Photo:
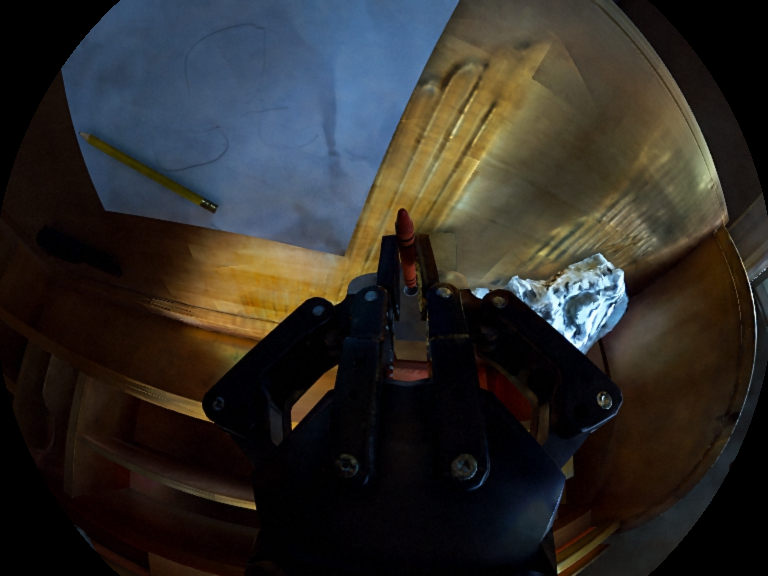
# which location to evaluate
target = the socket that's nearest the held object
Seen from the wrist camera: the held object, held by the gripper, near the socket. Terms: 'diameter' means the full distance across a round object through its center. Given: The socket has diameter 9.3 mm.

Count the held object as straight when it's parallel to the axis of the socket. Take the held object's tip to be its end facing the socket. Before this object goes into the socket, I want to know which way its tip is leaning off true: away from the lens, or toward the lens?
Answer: Away from the lens
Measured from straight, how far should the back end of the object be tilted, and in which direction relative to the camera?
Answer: 15°, away from the camera
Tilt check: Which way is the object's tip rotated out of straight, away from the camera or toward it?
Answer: The tip is rotated 15° away from the camera.
